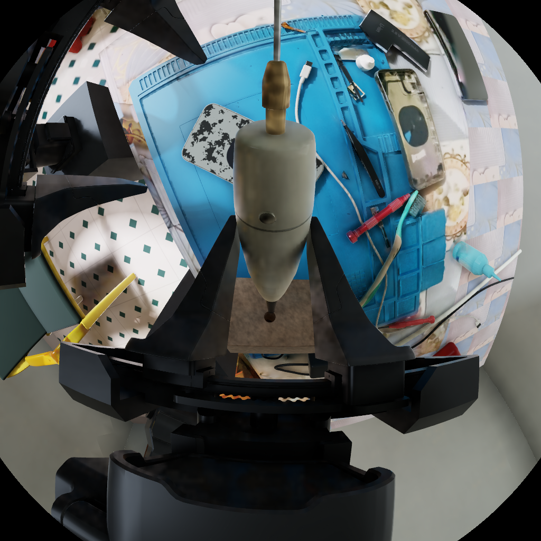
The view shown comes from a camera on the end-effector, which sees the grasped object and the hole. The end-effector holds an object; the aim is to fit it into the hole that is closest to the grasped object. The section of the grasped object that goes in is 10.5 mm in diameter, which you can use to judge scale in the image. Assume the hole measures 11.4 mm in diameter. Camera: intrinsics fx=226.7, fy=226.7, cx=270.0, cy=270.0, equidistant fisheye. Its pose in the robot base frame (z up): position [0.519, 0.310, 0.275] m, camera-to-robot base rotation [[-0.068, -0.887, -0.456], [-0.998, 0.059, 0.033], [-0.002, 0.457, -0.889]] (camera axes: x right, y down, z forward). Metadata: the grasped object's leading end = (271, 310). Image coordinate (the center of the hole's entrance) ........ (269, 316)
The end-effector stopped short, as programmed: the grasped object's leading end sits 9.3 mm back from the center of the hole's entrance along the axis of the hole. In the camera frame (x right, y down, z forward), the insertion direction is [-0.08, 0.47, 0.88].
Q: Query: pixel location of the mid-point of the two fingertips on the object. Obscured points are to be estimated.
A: (270, 220)
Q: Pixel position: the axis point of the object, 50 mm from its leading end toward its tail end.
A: (271, 286)
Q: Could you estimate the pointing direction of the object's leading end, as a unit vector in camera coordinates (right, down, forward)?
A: [-0.01, 0.51, 0.86]
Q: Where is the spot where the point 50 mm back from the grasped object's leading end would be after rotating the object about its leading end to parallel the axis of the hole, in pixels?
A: (276, 289)
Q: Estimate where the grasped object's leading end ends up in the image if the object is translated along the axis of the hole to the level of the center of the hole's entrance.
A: (270, 313)
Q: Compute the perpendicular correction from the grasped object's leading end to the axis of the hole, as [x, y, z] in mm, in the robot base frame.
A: [-2.0, 0.8, 3.1]
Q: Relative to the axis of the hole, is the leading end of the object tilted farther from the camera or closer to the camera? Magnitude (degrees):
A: closer, 1°
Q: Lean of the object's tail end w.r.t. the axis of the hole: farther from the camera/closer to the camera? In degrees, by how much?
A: farther, 1°
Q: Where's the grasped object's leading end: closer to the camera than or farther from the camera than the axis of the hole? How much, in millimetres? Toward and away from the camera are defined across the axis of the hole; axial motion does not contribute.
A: farther, 3.8 mm
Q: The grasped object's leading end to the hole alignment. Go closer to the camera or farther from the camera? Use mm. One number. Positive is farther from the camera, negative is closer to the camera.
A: -3.8
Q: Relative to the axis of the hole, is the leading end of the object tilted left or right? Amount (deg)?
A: right, 5°
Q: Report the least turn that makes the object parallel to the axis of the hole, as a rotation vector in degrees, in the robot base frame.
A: [2, -3, -4]
